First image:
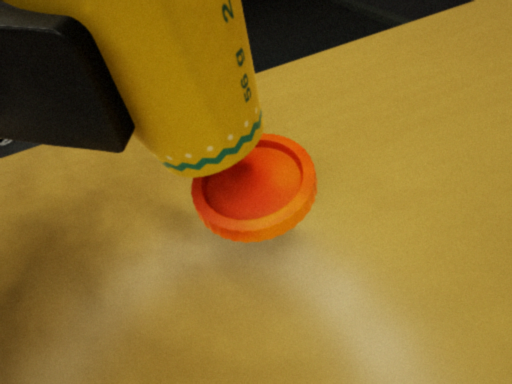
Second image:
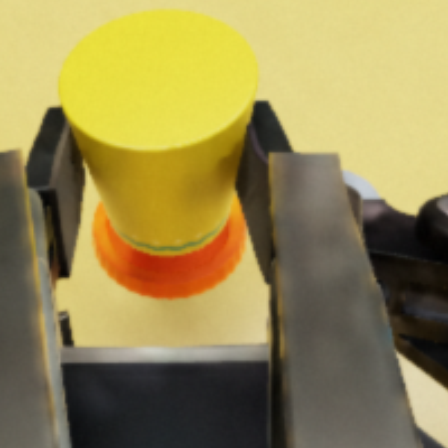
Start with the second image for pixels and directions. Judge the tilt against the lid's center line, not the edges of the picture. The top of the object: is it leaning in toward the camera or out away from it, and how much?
In toward the camera, 6 degrees

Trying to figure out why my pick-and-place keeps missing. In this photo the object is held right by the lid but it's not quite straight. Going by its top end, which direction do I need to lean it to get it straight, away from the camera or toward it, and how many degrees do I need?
Away from the camera, 6°

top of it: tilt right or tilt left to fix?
right

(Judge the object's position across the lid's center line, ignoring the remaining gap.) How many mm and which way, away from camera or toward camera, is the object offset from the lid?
8.7 mm toward the camera.

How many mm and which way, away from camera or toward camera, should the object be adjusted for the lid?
8.7 mm away from the camera.
